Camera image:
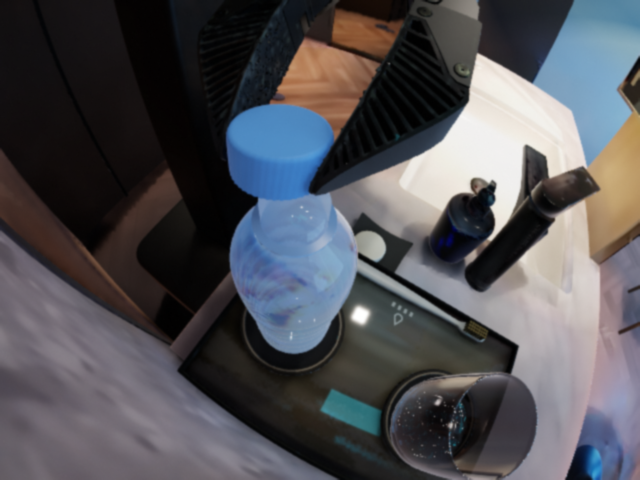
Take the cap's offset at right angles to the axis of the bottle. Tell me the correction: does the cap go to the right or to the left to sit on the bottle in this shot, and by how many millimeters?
To the right, 5.1 millimeters
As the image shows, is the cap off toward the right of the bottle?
No
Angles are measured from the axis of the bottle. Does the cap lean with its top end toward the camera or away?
away
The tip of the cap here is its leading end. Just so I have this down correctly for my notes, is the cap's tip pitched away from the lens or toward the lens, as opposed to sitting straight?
Toward
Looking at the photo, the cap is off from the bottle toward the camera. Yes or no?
No
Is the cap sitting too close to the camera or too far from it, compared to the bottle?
Too far
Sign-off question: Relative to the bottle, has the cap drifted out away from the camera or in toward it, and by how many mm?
Out away from the camera, 2.5 mm
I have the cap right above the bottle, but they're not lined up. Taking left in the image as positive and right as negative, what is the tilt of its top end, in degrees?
-3.3°
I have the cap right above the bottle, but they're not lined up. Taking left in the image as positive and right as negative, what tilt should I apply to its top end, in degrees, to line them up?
3.3°
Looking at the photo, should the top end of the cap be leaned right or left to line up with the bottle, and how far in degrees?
Left, 3.3°
